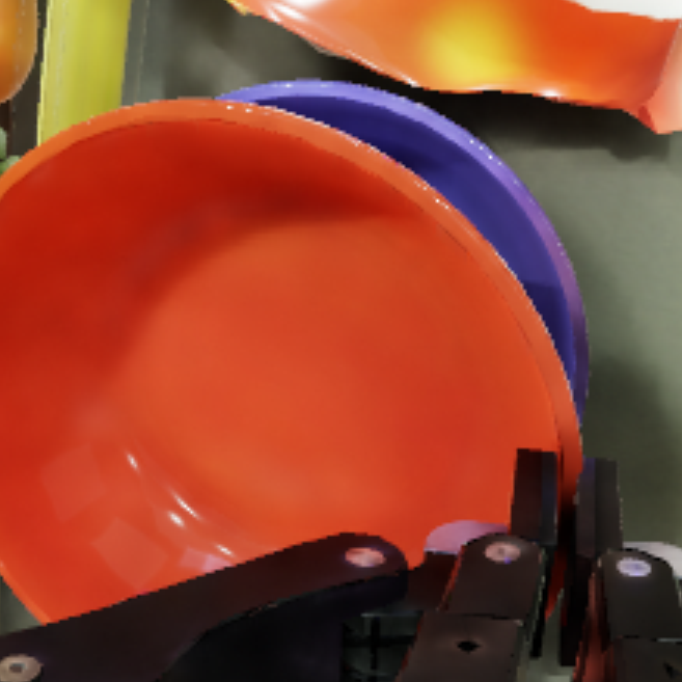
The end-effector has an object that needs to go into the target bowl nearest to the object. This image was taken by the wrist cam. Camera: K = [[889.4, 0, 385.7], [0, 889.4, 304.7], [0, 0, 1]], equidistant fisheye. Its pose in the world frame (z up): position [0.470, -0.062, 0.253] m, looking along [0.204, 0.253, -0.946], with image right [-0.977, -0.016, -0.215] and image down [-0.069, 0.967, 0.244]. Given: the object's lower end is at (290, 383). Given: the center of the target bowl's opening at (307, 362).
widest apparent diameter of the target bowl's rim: 516 px
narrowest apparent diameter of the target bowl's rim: 469 px
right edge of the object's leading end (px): (480, 399)
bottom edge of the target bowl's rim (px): (315, 587)
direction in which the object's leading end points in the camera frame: [0.24, -0.29, 0.93]
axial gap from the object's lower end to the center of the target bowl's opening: 15.5 mm
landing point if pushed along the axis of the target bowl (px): (309, 363)
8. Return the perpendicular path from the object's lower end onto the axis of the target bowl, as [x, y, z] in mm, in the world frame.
[0.4, -0.4, 0.0]
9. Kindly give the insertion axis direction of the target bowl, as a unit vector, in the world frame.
[0.00, 0.00, -1.00]
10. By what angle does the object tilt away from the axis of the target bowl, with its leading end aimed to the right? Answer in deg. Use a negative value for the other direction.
1.2
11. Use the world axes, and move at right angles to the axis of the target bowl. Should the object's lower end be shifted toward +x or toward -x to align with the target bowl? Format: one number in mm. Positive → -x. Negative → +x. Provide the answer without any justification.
-0.4
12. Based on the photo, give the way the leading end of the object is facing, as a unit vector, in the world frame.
[-0.02, -0.04, -1.00]
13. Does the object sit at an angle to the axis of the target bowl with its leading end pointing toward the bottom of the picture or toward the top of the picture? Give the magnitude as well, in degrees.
2.5° up
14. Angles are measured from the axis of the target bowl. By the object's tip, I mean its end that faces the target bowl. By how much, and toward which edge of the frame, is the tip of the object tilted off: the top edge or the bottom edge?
2.5° toward the top edge
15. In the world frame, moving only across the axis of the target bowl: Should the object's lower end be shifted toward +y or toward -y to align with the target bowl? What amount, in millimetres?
0.4 mm -y
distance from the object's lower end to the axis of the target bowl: 0.5 mm
